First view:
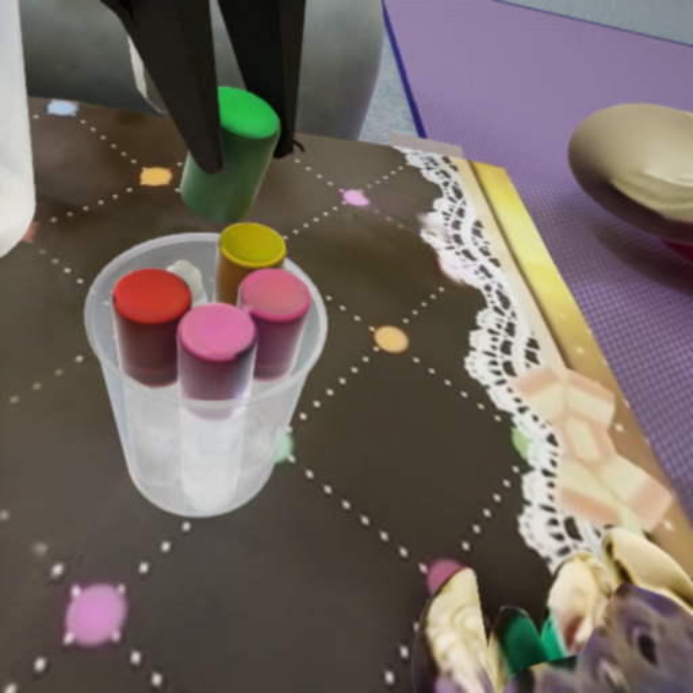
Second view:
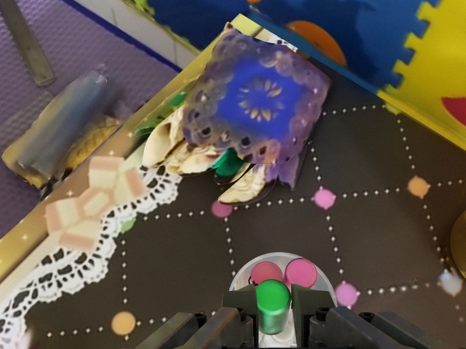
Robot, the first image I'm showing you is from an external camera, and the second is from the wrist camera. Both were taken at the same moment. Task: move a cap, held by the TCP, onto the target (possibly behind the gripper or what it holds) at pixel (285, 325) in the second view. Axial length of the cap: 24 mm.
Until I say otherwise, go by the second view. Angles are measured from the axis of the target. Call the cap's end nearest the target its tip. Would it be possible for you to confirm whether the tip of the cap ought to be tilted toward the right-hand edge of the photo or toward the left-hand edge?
It ought to be tilted toward the left-hand edge.

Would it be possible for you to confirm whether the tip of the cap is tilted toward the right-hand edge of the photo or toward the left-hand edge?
It is tilted toward the right-hand edge.

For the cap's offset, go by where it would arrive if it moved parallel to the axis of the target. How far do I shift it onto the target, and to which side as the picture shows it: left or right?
8.9 mm to the right

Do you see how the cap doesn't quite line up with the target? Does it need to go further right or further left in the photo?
It needs to go further right.

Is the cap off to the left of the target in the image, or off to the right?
It's off to the left.

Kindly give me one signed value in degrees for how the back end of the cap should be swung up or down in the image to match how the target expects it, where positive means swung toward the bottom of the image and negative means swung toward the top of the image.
+12°

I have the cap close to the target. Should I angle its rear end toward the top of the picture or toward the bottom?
Bottom

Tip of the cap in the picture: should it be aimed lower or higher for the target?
higher
